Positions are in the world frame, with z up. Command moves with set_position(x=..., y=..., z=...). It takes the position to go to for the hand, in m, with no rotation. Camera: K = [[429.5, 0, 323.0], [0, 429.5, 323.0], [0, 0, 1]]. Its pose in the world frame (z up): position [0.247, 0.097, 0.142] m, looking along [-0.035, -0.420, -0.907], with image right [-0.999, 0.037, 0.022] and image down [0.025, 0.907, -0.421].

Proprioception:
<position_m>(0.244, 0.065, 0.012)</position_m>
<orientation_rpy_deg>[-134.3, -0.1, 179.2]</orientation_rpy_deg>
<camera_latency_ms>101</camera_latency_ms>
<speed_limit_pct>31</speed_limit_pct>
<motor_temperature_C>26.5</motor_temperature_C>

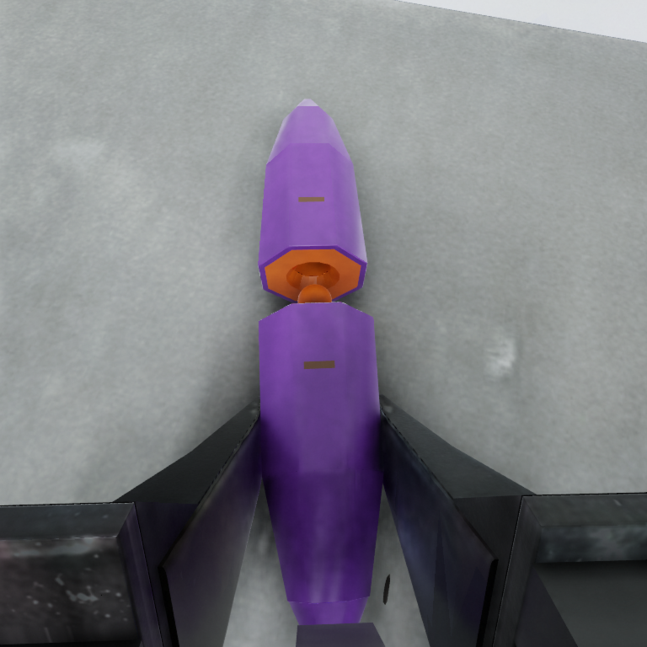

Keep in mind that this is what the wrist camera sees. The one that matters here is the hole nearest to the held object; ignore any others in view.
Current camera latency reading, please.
101 ms
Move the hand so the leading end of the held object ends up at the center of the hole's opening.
set_position(x=0.244, y=0.062, z=0.014)
